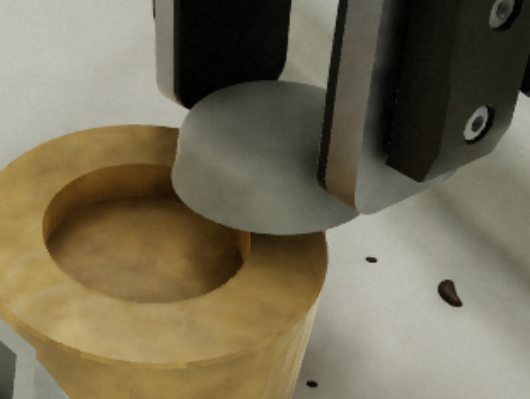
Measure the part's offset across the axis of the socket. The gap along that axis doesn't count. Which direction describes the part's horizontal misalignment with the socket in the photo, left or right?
Right

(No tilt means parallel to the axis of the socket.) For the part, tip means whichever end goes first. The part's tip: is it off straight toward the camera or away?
Toward, by 6°.

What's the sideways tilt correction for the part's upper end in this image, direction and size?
Right, 5°

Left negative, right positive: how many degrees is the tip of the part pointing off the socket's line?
5°

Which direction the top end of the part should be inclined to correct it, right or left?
It should be inclined to the right.

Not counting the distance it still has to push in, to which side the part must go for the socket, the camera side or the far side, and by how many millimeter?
To the camera side, 10 mm.

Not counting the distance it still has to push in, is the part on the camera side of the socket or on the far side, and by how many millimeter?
On the far side, 10 mm.

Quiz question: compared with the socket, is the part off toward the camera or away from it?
Away from it
